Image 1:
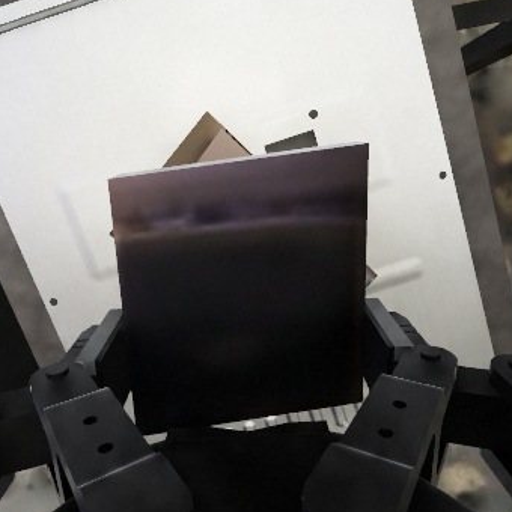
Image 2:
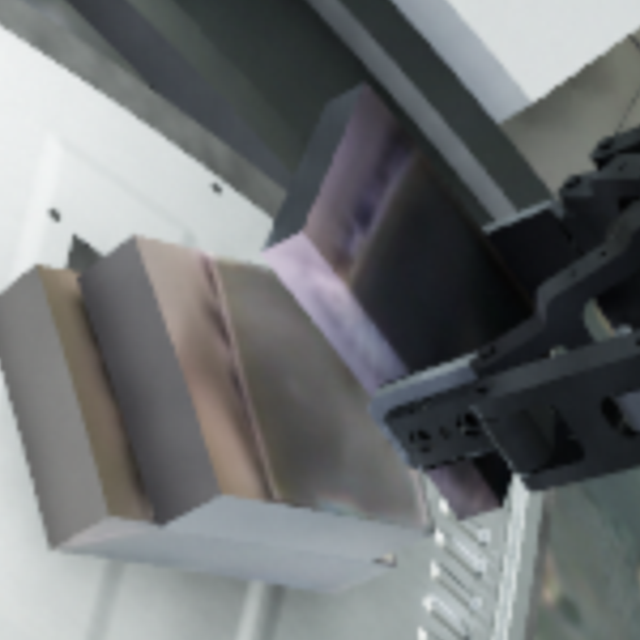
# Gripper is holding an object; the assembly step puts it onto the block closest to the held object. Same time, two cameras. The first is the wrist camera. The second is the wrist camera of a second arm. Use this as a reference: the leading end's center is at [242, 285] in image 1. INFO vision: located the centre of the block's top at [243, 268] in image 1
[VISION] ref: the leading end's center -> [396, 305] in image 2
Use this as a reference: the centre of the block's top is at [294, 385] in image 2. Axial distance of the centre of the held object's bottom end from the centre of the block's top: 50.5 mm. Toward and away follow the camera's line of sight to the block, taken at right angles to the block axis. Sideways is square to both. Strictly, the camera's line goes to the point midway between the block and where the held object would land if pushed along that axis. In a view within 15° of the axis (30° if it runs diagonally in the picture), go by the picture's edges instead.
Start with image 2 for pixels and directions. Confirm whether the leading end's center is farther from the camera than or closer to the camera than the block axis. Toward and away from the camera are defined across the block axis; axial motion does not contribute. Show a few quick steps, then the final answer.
Leading end at [396, 305], block at [294, 385]
Gap along the axis ≈ 50.5 mm
Pushed straight on, it lands at [282, 372]
Its miss has a component of 2.8 px closer to the camera
Scale that way ≈ 2.12 px/mm
Offset = 2.8 / 2.12 = 1.3 mm
Answer: closer
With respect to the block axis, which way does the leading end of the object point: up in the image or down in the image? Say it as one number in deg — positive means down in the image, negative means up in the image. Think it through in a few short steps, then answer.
Leading end at [396, 305]
10 mm back along its center line: [423, 293]
If it were straight, that would be at [421, 291]
The difference has a component of 3.4 px down in the image
At about 4.19 px/mm, that's 3.4 / 4.19 = 0.8 mm
Its tail end leans asin(0.8 / 10) = 5° that way, so its leading end points up in the image
Answer: -5
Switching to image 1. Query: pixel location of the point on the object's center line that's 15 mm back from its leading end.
[243, 301]
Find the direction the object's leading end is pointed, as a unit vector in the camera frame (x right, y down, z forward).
[-0.04, -0.29, 0.96]
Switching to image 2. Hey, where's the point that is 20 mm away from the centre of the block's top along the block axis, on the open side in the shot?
[338, 360]
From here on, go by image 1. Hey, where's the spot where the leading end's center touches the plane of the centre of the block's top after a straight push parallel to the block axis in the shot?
[243, 257]
